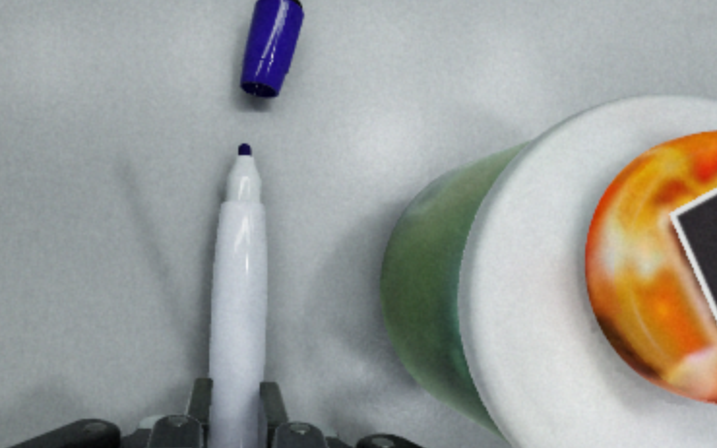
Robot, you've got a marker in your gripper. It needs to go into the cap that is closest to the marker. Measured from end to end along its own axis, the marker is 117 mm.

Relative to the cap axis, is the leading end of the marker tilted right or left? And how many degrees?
12° left
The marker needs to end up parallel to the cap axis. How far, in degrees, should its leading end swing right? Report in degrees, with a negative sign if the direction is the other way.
12
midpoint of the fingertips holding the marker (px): [235, 411]
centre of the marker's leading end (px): [244, 144]
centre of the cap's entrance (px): [259, 90]
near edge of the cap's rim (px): [260, 83]
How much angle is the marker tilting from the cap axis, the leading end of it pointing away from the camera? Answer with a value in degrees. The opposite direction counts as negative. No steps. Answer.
5
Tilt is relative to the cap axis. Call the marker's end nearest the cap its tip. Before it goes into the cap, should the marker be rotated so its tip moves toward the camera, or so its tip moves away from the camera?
It should be rotated so its tip moves toward the camera.
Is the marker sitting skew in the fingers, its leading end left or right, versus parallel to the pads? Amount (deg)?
0°
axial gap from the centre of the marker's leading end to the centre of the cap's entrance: 19.5 mm
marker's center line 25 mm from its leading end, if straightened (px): [227, 212]
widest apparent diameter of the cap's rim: 35 px
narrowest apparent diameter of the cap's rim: 13 px
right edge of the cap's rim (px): [276, 94]
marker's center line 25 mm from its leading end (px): [241, 213]
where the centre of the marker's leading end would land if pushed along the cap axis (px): [257, 91]
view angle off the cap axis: 70°
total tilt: 13°
